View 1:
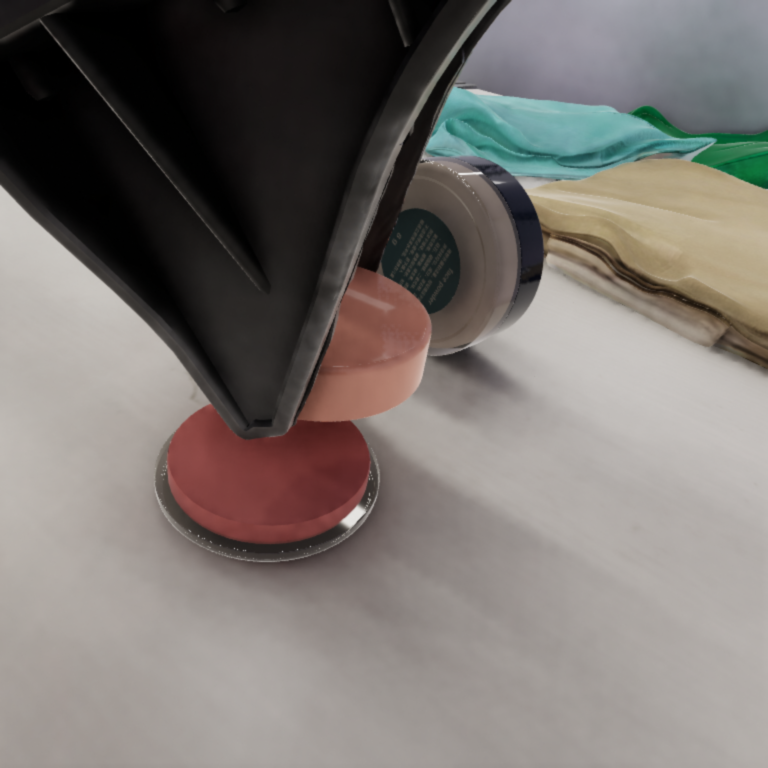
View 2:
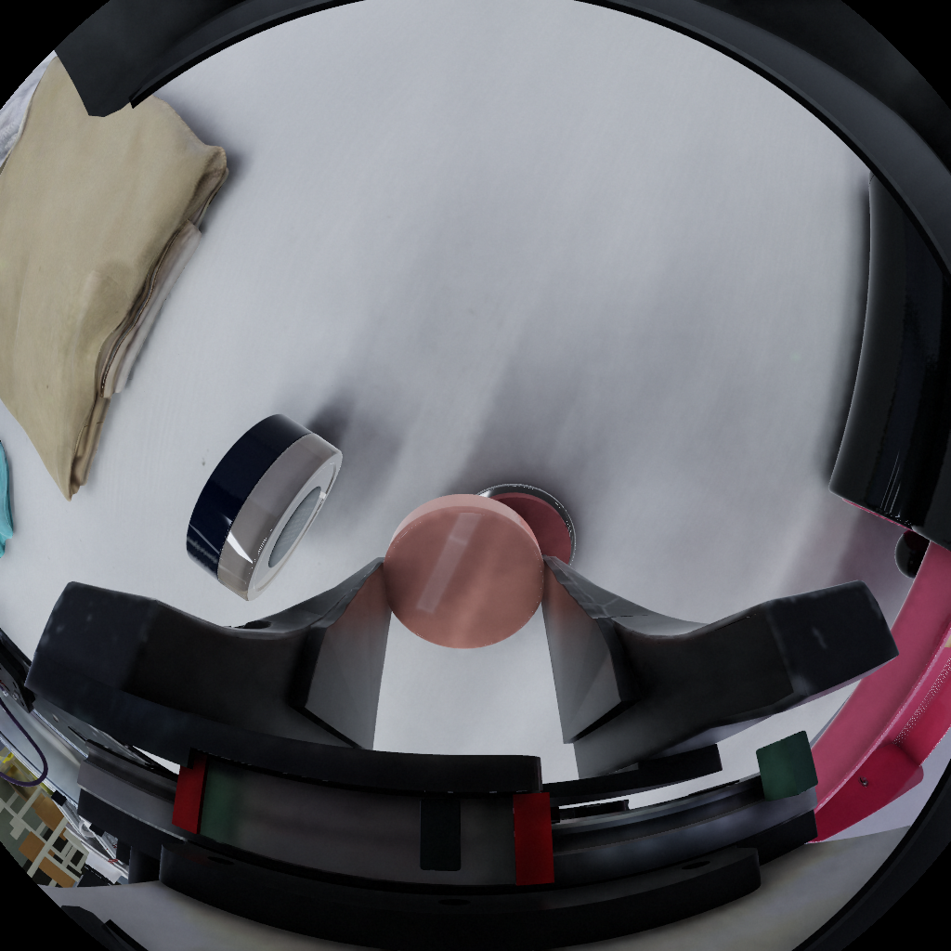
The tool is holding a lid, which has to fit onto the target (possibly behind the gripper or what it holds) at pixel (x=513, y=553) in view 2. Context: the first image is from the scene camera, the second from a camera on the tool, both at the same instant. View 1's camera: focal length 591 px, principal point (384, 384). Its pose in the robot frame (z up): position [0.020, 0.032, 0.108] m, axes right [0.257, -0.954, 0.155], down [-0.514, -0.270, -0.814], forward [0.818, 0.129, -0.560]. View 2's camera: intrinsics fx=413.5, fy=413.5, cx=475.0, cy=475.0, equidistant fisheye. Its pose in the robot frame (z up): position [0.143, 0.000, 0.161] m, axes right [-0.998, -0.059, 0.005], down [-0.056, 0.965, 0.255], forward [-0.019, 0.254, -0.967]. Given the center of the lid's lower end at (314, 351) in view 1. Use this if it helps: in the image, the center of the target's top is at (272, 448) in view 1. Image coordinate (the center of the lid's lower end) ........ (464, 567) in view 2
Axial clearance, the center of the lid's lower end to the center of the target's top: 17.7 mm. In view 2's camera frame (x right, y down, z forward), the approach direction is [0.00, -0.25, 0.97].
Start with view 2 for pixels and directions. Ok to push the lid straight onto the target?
Not yet. Move the lid 19.0 mm right and 4.8 mm to the far side. Then slide it straight on.
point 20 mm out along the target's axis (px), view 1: (276, 381)
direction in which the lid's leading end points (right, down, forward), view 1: [-0.16, 0.81, 0.57]
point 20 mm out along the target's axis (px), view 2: (517, 577)
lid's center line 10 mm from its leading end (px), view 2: (463, 580)
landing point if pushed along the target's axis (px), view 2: (464, 547)
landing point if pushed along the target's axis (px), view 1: (308, 407)
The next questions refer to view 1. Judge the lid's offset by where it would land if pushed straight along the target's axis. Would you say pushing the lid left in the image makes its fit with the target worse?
No
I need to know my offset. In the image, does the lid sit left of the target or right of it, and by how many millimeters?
Right of it, 8.3 mm
